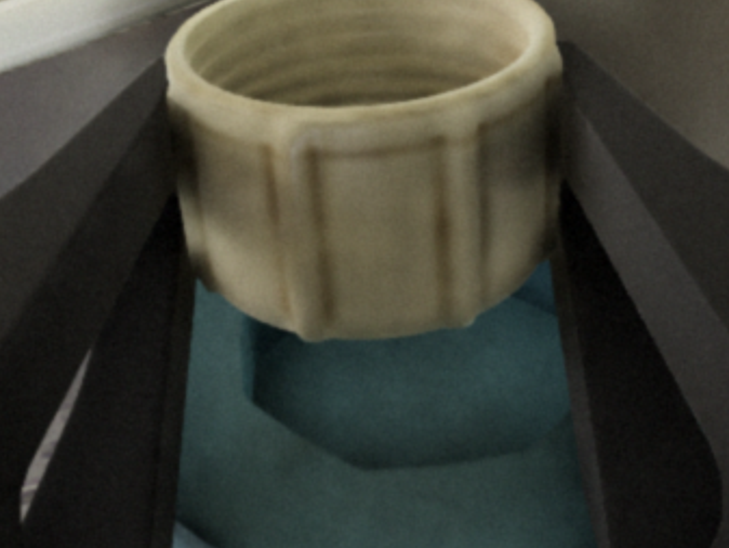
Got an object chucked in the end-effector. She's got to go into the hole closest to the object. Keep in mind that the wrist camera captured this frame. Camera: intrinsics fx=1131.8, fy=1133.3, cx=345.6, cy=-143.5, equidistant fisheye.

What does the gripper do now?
Tilt the object's rear end 7 deg toward the camera, pivoting on its leading end. Shift the object 5 mm right. Then slide it straight in.
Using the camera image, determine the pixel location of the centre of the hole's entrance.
(422, 328)
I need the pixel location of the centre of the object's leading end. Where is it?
(374, 246)
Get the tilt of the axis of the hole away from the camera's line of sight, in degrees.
46 deg
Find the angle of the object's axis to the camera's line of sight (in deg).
57 deg
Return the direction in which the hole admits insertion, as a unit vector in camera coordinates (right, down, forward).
[0.07, 0.94, 0.34]
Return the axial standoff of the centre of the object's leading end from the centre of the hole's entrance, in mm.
13 mm
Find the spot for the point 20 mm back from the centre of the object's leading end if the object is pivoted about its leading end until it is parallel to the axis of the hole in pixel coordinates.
(362, 87)
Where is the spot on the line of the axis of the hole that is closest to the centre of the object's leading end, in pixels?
(418, 239)
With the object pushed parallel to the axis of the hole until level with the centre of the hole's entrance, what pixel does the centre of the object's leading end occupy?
(380, 335)
